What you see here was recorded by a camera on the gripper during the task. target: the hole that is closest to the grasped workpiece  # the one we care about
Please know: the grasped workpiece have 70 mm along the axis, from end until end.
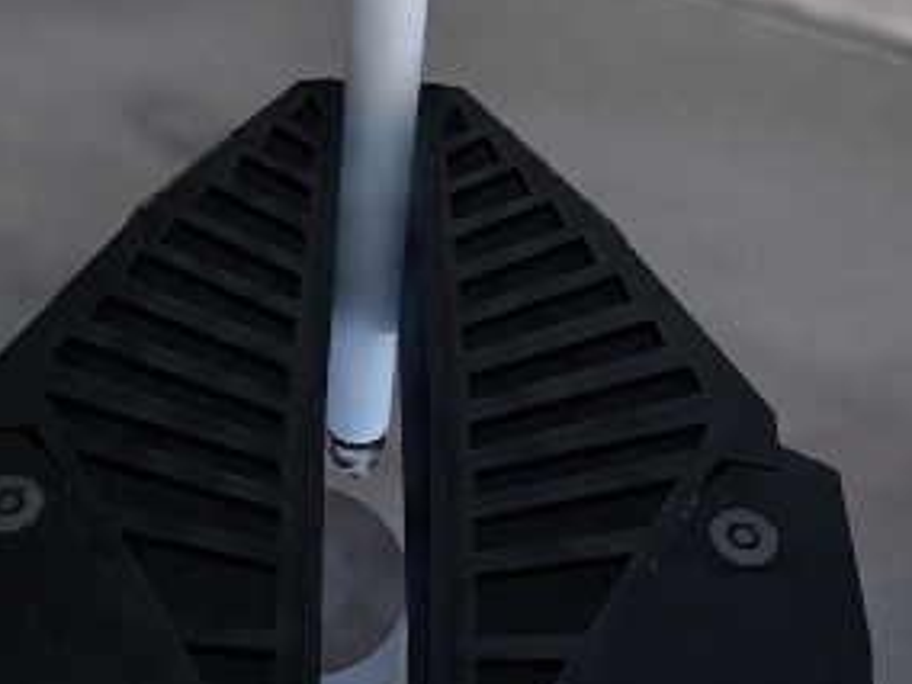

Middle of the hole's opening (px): (305, 577)
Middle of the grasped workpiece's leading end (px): (353, 465)
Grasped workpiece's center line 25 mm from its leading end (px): (366, 291)
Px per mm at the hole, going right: 8.9
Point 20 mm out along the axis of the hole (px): (313, 480)
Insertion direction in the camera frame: [-0.06, 0.75, 0.66]
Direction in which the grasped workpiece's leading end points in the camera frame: [-0.05, 0.83, 0.55]
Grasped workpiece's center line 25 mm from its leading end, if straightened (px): (369, 320)
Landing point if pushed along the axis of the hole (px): (341, 578)
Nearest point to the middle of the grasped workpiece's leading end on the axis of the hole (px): (315, 464)
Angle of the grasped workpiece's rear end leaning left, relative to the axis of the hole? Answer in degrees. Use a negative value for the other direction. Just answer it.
1
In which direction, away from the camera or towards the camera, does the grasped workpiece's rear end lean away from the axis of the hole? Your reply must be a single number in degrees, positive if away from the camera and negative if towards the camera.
8
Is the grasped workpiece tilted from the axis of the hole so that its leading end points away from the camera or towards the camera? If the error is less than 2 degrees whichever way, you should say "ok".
Towards
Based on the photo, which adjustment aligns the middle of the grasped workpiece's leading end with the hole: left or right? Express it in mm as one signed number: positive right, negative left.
-4.0
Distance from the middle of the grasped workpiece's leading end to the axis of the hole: 4.0 mm
